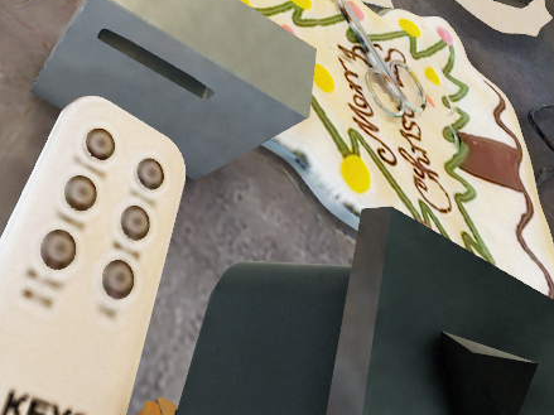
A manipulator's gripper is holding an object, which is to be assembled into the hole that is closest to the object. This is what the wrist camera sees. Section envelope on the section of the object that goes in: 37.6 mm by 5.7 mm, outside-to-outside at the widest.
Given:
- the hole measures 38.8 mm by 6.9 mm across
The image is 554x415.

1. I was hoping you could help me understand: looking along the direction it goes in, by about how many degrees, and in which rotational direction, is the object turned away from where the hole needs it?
7° clockwise

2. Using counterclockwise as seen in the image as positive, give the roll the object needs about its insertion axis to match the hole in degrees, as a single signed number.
7

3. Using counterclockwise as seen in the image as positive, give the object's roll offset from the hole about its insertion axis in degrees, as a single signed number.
-7
